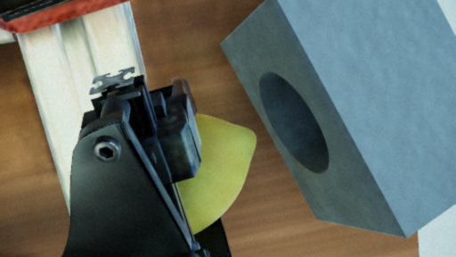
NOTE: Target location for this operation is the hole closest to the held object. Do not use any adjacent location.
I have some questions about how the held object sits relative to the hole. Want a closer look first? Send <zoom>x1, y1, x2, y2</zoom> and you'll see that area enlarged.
<zoom>150, 20, 370, 240</zoom>
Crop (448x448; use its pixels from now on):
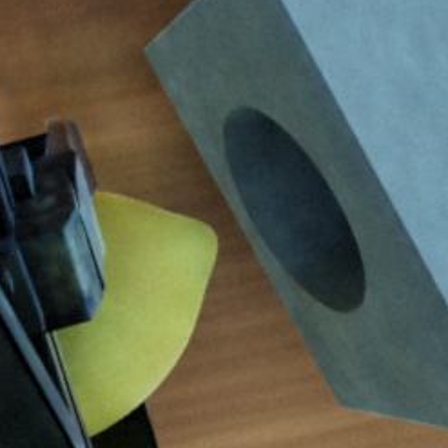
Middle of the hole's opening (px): (290, 211)
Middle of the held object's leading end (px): (215, 233)
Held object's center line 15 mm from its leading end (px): (135, 274)
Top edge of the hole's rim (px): (229, 110)
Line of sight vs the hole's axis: 69°
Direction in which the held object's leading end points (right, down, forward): [0.89, -0.45, 0.06]
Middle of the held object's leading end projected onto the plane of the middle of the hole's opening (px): (275, 198)
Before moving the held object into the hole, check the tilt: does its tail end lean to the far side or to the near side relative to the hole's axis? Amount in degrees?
Far side, 11°
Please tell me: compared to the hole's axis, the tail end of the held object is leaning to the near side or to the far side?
Far side
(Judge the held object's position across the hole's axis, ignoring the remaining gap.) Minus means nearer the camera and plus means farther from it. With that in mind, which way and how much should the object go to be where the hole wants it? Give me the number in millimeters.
-3 mm
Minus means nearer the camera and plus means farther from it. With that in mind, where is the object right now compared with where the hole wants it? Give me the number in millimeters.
+3 mm
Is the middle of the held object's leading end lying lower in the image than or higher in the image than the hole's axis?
Higher
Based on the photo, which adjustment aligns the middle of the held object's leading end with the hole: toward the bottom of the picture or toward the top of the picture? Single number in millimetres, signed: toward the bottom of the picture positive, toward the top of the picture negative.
+3
